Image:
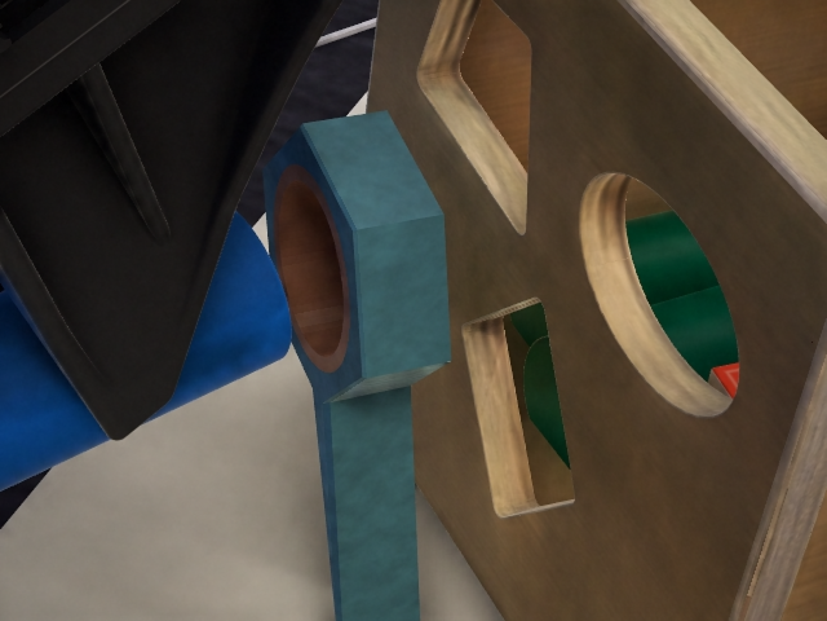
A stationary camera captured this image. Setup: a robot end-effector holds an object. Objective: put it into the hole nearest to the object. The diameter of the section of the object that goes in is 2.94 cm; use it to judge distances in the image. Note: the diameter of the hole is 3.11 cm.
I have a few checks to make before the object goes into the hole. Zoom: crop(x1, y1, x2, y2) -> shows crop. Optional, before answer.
crop(0, 70, 510, 580)
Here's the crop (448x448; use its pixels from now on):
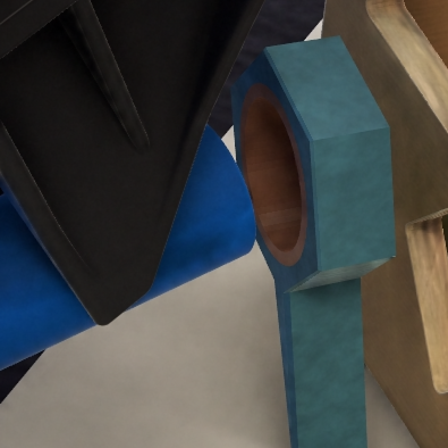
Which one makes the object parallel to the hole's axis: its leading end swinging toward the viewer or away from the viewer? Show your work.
If it were straight, the object would be seen about 73° from end-on
It's seen about 69° from end-on
Its tail end leans 73 - 69 = 4° toward the viewer, so its leading end points away from the viewer
So: toward
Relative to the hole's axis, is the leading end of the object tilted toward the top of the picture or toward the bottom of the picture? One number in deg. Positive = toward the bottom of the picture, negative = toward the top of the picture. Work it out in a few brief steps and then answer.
Leading end at (216,185)
30 mm back along its center line: (81,245)
If it were straight, that would be at (67,212)
The difference has a component of 35.2 px toward the bottom of the picture
At about 5.29 px/mm, that's 35.2 / 5.29 = 6.7 mm
Its tail end leans asin(6.7 / 30) = 13° that way, so its leading end points toward the top of the picture
So: -13
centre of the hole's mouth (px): (272,175)
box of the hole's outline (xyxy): [245, 97, 301, 251]
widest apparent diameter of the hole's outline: 157 px
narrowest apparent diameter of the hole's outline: 50 px
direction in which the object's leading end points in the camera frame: [0.82, -0.39, 0.42]
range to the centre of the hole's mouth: 36.2 cm
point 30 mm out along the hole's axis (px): (126,201)
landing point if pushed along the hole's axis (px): (272,174)
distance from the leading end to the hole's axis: 0.0 mm
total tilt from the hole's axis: 14°
